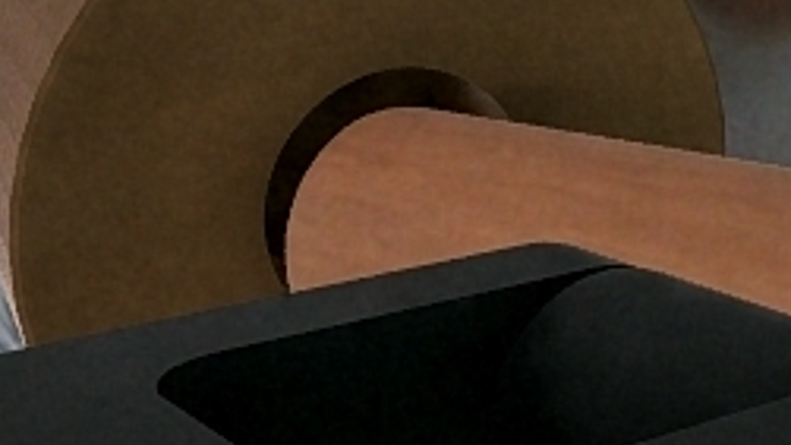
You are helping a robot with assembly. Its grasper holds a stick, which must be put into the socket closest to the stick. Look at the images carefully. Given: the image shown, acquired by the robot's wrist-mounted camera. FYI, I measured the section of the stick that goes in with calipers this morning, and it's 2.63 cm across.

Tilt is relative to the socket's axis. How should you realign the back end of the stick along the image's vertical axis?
Tilt it down
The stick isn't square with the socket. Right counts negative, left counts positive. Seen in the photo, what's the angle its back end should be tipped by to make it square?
16°
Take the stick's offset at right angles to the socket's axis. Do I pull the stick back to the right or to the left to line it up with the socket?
right
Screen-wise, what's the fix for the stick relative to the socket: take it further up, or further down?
Take it further up on the screen.
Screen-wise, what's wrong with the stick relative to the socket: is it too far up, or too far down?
It's too far down on the screen.
